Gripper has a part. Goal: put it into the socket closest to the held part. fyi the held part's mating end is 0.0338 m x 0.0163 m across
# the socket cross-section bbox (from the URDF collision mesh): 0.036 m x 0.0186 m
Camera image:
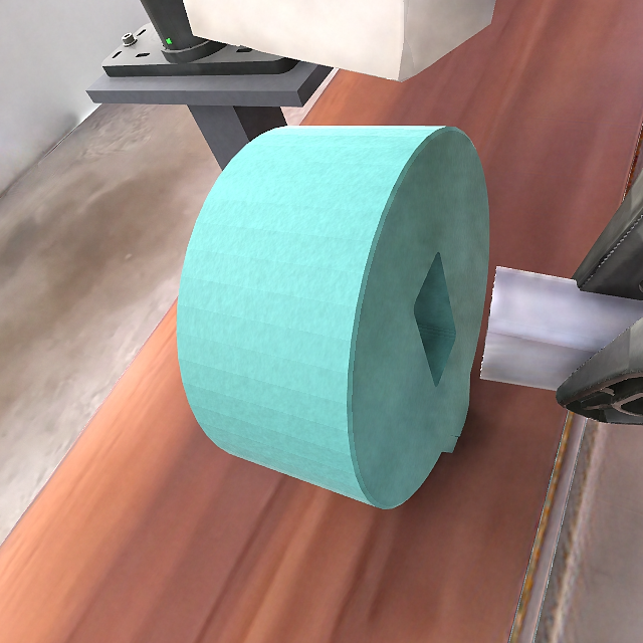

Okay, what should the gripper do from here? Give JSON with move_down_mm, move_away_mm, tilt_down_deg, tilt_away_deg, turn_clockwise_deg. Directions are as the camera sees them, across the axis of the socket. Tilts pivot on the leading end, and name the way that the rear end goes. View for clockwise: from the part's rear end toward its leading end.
{"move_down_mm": 1.4, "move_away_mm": -2.3, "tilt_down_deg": 2, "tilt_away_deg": -13, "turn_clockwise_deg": 9}

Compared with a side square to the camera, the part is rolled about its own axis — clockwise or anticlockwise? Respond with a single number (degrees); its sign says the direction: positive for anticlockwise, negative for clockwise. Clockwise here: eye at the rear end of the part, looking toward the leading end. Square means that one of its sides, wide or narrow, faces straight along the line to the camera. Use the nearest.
-26
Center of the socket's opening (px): [437, 323]
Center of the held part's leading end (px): [487, 326]
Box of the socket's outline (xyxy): [412, 247, 456, 390]
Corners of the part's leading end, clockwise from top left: [497, 262], [488, 327], [479, 380], [487, 326]
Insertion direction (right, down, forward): [-0.86, -0.17, 0.48]
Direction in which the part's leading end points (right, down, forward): [-0.95, -0.14, 0.28]
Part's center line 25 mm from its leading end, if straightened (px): [598, 346]
